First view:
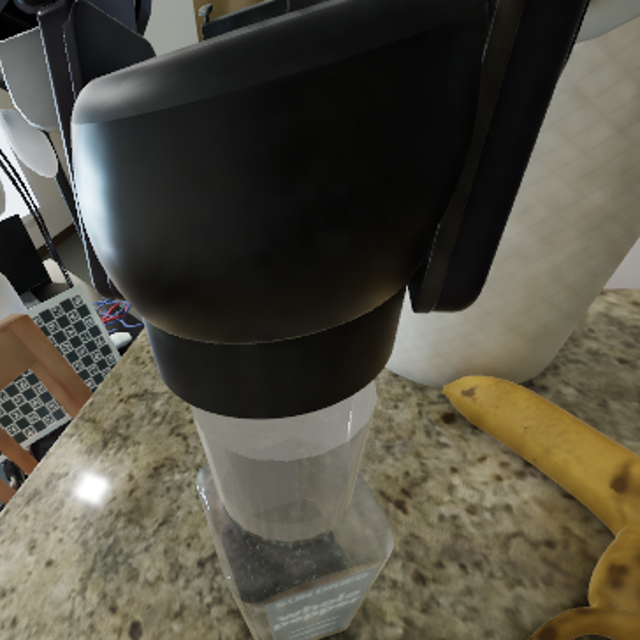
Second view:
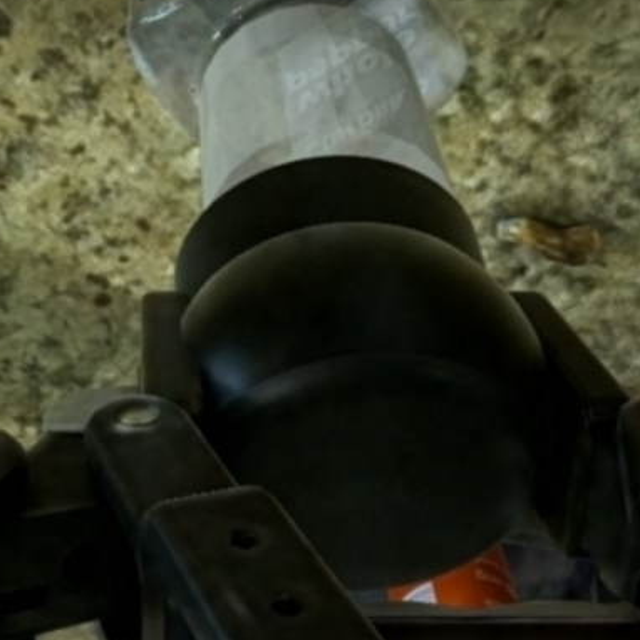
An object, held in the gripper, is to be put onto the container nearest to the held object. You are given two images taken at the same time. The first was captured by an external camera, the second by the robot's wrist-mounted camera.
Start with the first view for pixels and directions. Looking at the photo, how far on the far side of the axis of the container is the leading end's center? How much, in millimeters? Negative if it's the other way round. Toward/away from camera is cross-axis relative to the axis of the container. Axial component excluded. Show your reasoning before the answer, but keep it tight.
The first view: leading end at (265, 335), container at (276, 387)
The second view: leading end at (325, 278), container at (329, 231)
Let g be the gap along the axis, d the offset away from the first view's camera, and s the offset to the right in the first view
s ≈ -1.9 mm
In the first view it looks 11.0 mm out along the axis: 0.72 g + 0.69 d + 0.01 s = 11.0
In the second view it looks 7.2 mm out along the axis: 0.64 g - 0.77 d - 0.05 s = 7.2
Solving: g = 13.4 mm, d = 1.9 mm
Answer: 1.9
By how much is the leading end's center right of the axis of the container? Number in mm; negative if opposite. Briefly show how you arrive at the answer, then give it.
Leading end at (265, 335), container at (276, 387)
Gap along the axis ≈ 13.5 mm
Pushed straight on, it lands at (268, 382)
Its miss has a component of 8.1 px left
Scale that way ≈ 4.32 px/mm
Offset = 8.1 / 4.32 = 1.9 mm
Answer: -1.9
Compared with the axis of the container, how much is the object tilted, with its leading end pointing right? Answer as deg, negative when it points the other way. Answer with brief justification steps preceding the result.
Leading end at (265, 335)
30 mm back along its center line: (255, 164)
If it were straight, that would be at (252, 165)
The difference has a component of 3.6 px right
At about 7.12 px/mm, that's 3.6 / 7.12 = 0.5 mm
Its rear end leans asin(0.5 / 30) = 1° that way, so its leading end points left
Answer: -1
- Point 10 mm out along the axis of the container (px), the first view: (275, 353)
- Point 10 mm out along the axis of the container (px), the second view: (336, 270)
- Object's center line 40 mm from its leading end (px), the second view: (364, 480)
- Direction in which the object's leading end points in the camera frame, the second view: [0.01, -0.61, 0.79]
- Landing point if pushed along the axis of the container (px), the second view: (316, 224)
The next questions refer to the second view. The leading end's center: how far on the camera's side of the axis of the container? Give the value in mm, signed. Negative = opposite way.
1.8
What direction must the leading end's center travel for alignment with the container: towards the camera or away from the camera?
Away
